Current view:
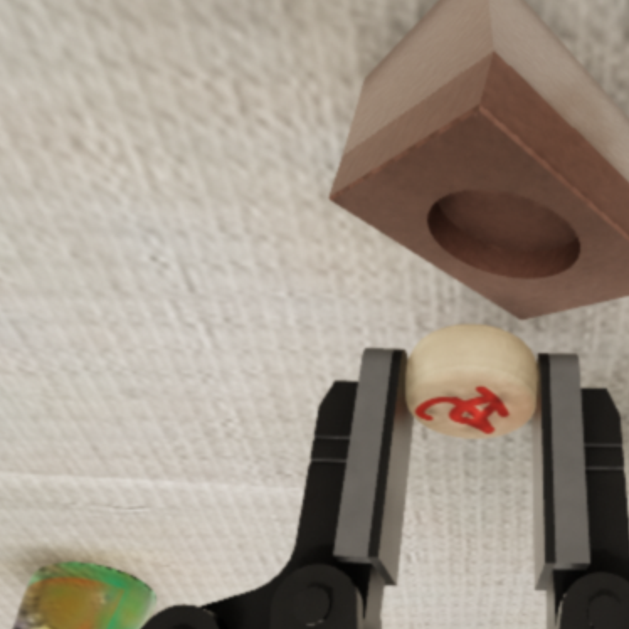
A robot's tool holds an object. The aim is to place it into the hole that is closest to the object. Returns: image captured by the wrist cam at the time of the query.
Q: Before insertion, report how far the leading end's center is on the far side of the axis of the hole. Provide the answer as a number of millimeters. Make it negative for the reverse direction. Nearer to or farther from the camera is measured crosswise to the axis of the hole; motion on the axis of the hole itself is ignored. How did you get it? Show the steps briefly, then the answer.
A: Leading end at (473, 360), hole at (503, 238)
Gap along the axis ≈ 24.8 mm
Pushed straight in, it lands at (501, 246)
Its miss has a component of 7.7 px farther from the camera
Scale that way ≈ 2.61 px/mm
Offset = 7.7 / 2.61 = 3.0 mm
So: 3.0
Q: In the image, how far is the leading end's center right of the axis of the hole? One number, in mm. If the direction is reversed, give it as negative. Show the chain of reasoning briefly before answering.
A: Leading end at (473, 360), hole at (503, 238)
Gap along the axis ≈ 24.8 mm
Pushed straight in, it lands at (501, 246)
Its miss has a component of 0.2 px left
Scale that way ≈ 5.06 px/mm
Offset = 0.2 / 5.06 = 0.0 mm
So: 0.0
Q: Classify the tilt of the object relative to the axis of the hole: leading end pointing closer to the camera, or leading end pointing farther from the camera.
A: Farther
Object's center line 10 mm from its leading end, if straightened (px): (461, 409)
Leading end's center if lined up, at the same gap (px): (474, 354)
